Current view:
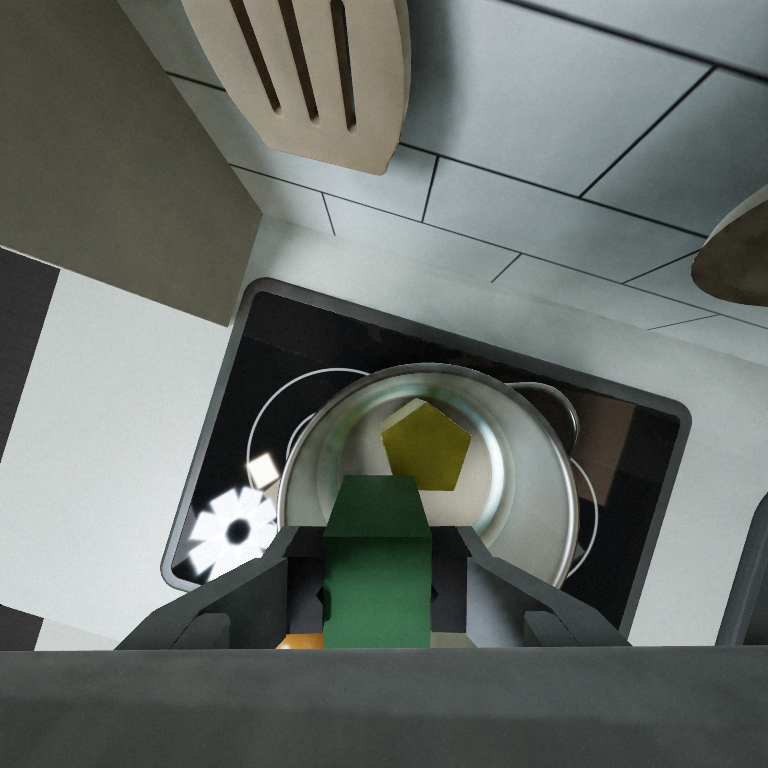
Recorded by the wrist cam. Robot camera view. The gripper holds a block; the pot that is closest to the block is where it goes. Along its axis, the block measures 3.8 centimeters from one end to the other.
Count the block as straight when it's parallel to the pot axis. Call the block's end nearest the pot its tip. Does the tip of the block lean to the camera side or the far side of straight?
It leans to the camera side, by 3°.

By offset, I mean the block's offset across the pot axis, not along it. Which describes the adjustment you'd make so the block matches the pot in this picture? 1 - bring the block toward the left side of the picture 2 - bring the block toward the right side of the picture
2

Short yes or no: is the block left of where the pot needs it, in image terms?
Yes
